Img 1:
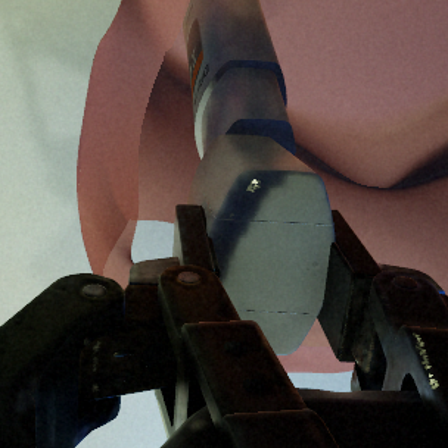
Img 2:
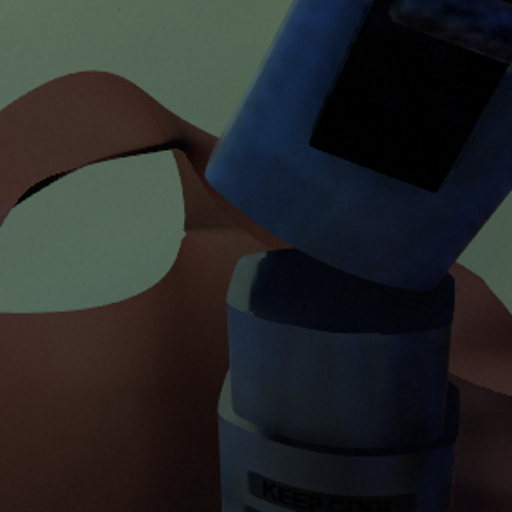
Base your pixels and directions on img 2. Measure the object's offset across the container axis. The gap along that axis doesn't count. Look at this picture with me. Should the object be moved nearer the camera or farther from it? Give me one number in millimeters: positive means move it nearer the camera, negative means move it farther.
+5 mm
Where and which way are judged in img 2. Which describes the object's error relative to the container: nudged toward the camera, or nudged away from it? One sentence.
It's nudged away from the camera.
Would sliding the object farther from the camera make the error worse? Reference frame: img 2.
Yes
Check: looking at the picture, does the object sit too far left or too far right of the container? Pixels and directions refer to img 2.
Too far left
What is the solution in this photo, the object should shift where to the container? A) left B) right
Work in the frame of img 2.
B
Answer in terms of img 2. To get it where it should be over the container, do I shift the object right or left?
right
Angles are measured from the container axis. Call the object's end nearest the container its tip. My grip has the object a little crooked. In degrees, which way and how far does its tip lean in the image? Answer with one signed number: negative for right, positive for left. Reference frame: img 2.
27°
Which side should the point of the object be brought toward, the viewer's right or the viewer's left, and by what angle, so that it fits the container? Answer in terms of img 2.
The viewer's right, 27°
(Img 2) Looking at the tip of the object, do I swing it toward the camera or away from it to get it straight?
Toward
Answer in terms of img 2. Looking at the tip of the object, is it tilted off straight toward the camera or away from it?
Away
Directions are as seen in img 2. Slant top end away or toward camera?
away
